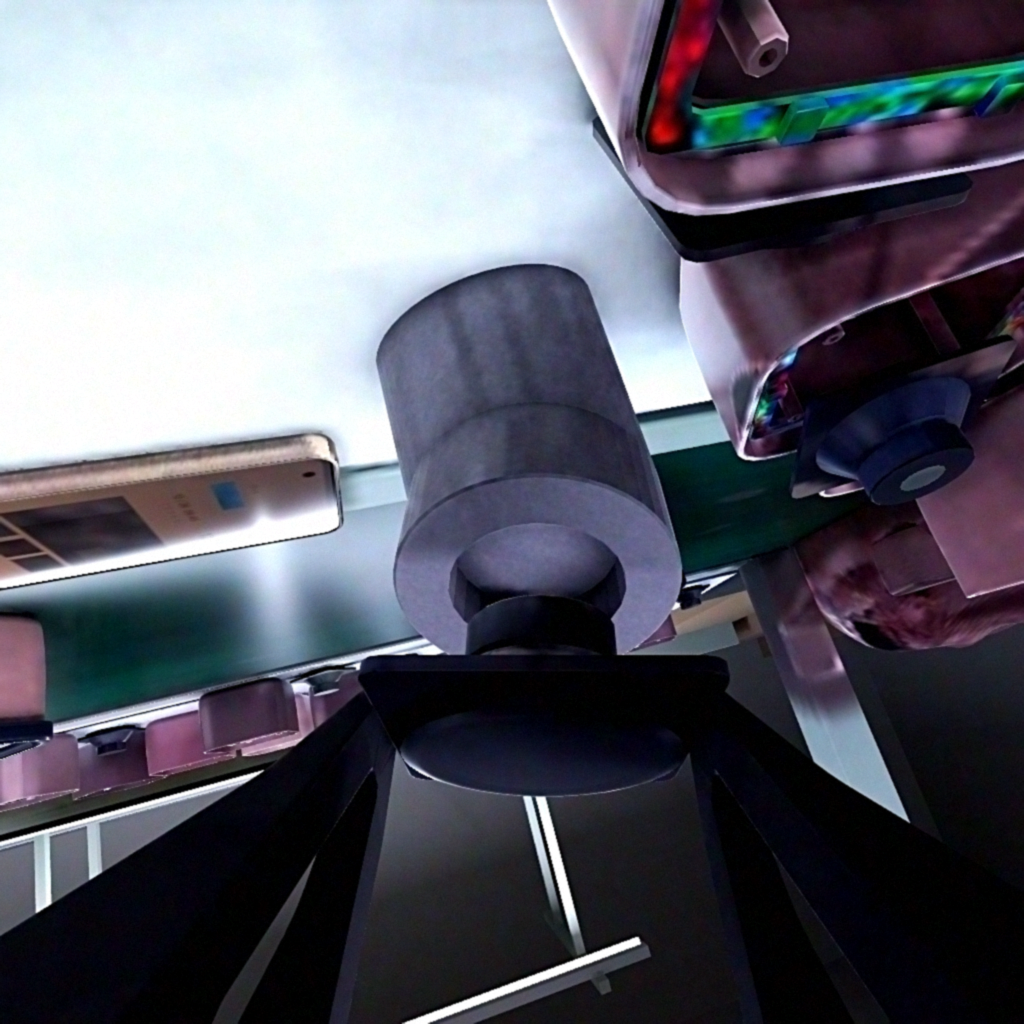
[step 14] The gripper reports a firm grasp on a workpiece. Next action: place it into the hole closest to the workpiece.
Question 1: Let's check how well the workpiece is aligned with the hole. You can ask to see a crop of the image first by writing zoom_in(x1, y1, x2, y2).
zoom_in(200, 250, 830, 880)
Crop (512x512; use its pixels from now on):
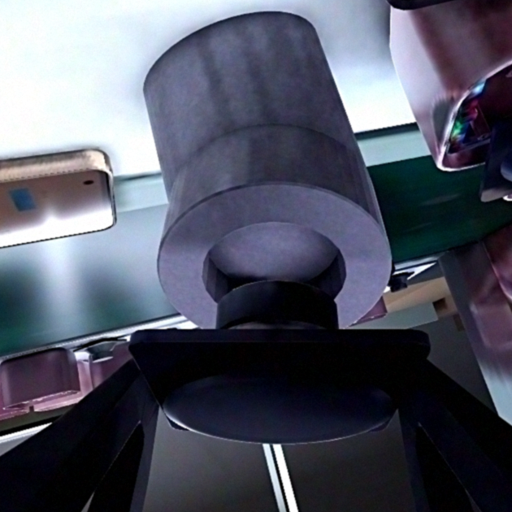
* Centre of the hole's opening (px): x=273, y=276
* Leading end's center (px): x=276, y=309
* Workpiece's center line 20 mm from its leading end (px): x=277, y=395
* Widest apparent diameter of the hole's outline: 145 px
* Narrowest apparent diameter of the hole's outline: 100 px
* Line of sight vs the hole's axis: 47°
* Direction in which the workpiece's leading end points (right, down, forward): [0.02, -0.79, 0.62]
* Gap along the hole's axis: 3.01 cm
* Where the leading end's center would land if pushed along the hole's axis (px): x=274, y=224
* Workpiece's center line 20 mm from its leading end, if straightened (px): x=279, y=386
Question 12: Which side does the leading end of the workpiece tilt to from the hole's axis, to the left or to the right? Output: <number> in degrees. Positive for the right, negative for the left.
1
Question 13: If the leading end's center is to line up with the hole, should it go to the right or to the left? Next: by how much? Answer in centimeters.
Left, 0.05 cm
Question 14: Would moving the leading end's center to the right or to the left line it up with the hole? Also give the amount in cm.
Left, 0.05 cm
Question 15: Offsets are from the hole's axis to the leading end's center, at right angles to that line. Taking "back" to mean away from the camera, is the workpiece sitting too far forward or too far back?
too far forward
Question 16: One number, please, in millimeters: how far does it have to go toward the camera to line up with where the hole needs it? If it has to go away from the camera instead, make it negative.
-21.0 mm
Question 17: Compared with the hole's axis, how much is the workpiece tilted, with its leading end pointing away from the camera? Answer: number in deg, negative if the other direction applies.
-12
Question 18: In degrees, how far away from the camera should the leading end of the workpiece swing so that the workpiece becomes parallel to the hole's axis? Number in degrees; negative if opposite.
12
